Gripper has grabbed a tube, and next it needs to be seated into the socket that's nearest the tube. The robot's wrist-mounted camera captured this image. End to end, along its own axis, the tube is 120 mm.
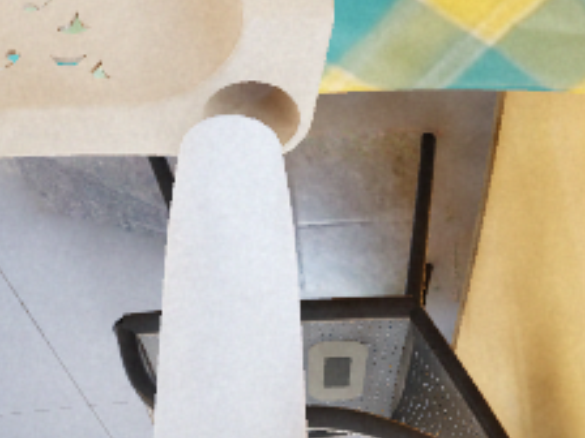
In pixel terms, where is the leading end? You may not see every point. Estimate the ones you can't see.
(230, 151)
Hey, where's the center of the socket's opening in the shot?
(250, 118)
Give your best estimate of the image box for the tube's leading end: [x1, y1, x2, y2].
[179, 113, 281, 187]
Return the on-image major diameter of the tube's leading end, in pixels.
102 px
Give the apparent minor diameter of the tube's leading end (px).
74 px
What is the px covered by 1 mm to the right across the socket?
6.1
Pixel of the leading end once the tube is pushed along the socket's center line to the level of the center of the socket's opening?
(229, 100)
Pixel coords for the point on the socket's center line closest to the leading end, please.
(253, 170)
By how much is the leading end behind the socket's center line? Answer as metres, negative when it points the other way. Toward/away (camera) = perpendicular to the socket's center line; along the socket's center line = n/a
-0.004
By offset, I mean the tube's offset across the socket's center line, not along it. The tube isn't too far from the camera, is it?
No, it isn't.
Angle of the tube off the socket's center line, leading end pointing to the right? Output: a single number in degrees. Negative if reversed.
0
